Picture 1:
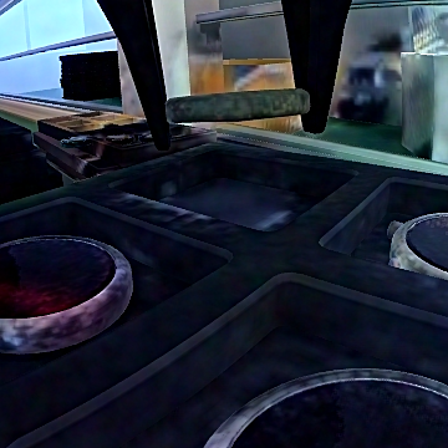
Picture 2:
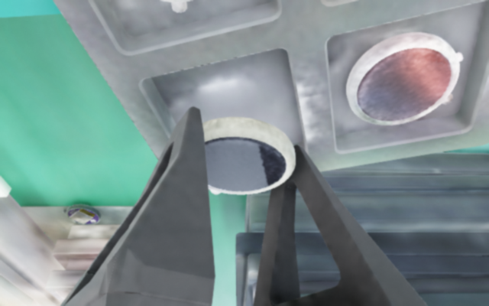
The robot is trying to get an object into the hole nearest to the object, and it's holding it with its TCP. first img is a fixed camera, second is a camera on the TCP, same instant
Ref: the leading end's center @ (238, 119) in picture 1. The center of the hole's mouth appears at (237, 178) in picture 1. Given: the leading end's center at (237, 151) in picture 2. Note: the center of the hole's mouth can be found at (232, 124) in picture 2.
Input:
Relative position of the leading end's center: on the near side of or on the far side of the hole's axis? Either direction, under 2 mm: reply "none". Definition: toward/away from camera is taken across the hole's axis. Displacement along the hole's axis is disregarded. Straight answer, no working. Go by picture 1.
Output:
near side
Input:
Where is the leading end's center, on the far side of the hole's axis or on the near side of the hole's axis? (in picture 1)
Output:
near side
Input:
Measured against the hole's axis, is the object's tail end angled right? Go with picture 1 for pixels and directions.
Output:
no
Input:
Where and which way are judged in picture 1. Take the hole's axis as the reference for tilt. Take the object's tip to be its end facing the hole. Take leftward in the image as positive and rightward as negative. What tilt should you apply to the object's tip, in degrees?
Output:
2.2°
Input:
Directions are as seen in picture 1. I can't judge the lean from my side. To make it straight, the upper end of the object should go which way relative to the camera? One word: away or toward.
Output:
toward
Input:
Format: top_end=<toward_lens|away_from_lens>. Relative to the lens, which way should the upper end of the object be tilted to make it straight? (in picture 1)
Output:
top_end=toward_lens
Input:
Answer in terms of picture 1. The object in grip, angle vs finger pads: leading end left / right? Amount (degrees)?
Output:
left, 1.0 degrees
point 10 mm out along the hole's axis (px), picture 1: (236, 149)
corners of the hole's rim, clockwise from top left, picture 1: (103, 185), (217, 149), (361, 171), (271, 233)
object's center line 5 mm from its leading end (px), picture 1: (236, 103)
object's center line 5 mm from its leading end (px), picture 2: (237, 161)
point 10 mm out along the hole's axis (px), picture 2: (231, 140)
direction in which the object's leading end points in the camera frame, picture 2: [0.04, -0.81, 0.59]
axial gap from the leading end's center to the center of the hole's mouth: 21 mm
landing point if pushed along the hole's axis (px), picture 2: (238, 116)
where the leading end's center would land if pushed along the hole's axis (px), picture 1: (239, 183)
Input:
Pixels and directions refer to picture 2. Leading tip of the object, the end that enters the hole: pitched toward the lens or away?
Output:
Toward the lens
